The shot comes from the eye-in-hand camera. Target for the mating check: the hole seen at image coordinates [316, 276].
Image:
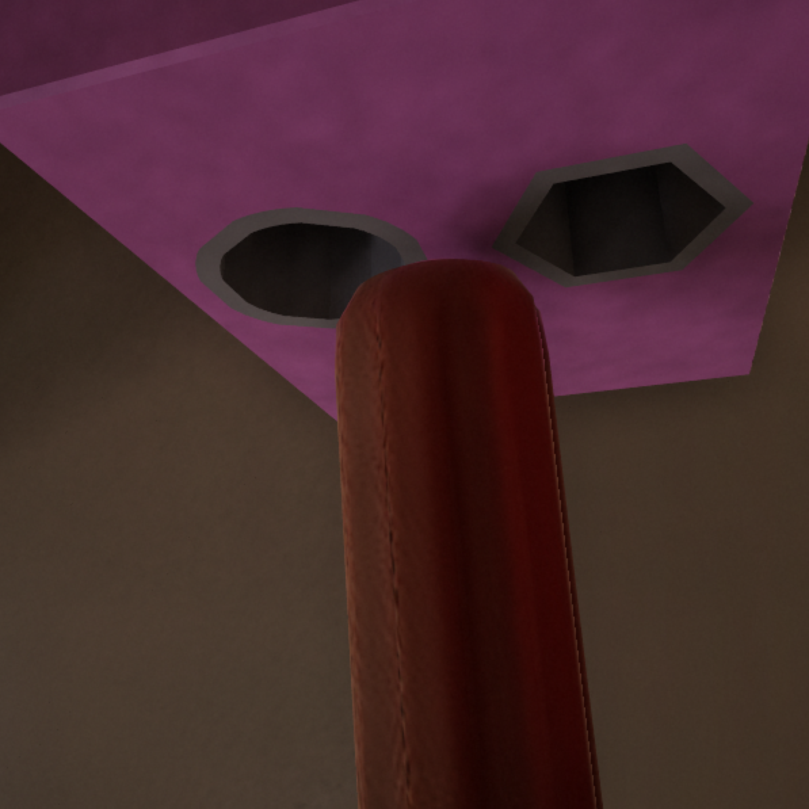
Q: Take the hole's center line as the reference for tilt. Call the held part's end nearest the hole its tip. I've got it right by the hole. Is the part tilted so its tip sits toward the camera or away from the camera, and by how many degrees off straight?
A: Tip toward the camera, 9°

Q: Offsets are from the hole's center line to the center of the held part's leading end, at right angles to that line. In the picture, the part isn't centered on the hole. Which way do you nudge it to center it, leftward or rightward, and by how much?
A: Leftward, 11.0 mm

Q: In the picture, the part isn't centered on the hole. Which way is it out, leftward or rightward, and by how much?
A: Rightward, 11.0 mm

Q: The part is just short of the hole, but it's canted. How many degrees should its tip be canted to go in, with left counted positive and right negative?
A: -4°

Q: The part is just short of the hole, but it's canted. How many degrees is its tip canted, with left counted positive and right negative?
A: +4°

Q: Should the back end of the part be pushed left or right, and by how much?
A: Left, 4°

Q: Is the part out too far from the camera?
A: No
